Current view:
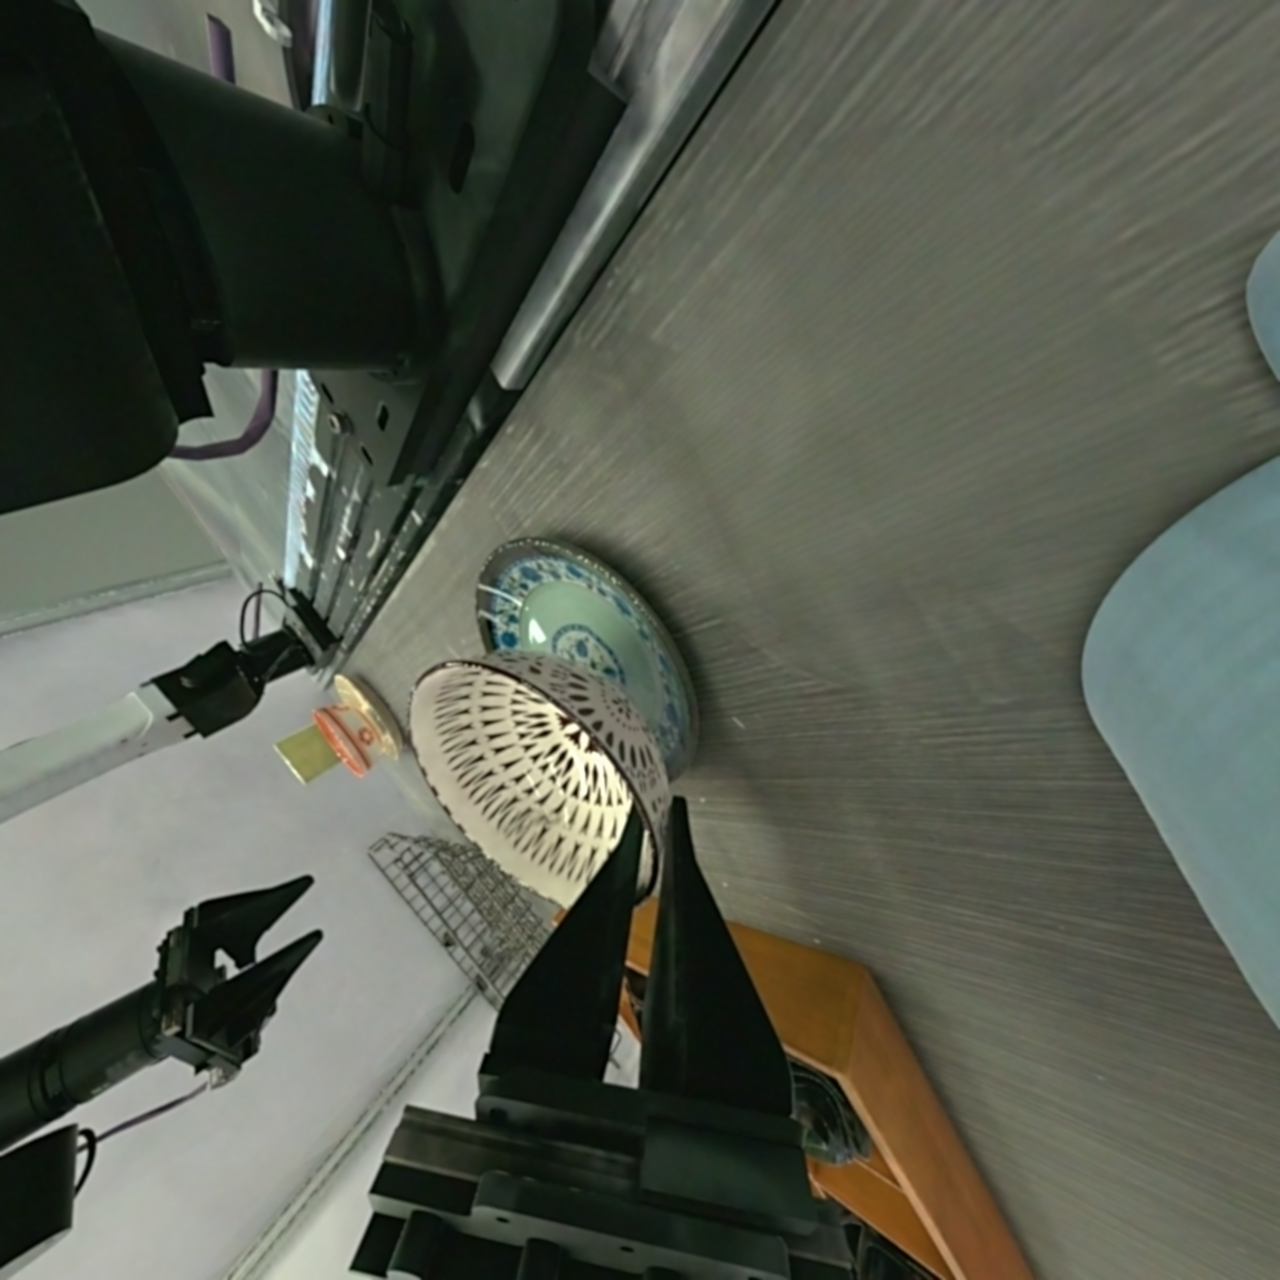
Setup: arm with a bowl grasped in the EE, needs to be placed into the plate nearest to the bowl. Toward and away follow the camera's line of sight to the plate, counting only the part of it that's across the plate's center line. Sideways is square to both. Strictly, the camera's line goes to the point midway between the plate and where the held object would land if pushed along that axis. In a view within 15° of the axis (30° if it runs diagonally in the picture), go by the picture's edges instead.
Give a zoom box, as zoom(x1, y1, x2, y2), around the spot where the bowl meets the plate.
zoom(420, 400, 1000, 980)
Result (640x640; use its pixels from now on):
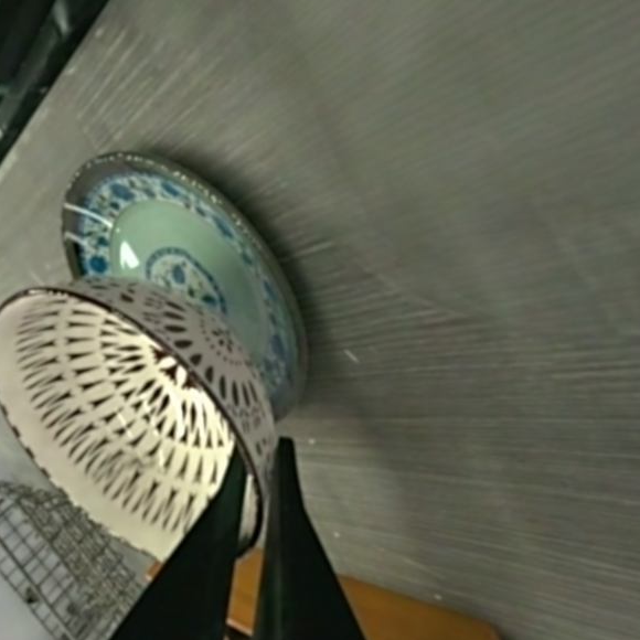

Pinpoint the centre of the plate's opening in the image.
[163, 308]

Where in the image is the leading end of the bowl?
[200, 344]

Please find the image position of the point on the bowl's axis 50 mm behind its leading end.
[127, 421]

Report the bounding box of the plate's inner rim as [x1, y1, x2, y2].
[64, 162, 295, 427]

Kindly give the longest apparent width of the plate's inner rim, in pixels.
306 px

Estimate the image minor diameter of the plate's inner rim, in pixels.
171 px

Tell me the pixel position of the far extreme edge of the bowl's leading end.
[173, 364]

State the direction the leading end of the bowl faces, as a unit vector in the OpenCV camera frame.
[0.45, -0.40, 0.80]

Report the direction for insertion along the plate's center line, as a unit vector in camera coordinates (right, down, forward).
[0.57, -0.45, 0.69]

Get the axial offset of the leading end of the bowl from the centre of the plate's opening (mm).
8.0 mm

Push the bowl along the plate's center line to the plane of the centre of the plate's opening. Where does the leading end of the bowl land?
[211, 334]

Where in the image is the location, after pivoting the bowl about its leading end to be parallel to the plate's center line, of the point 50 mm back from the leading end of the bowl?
[114, 422]

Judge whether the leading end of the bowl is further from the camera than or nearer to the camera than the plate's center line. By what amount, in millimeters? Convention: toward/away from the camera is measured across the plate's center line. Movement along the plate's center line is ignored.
nearer, 17.8 mm

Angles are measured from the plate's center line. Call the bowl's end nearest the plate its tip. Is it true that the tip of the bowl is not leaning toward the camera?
Yes

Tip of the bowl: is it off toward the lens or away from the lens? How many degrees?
Away from the lens, 10°
